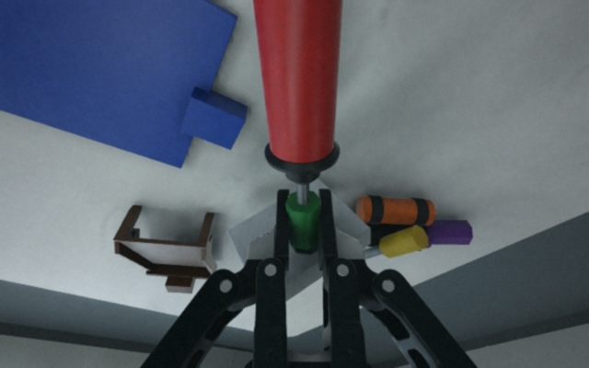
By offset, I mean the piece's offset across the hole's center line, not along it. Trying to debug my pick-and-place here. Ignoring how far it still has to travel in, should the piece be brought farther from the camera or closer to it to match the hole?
Farther
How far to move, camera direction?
9.8 mm away from the camera.
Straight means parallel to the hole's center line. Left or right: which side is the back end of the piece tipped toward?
Right
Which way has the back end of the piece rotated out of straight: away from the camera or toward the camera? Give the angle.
Away from the camera, 3.5°
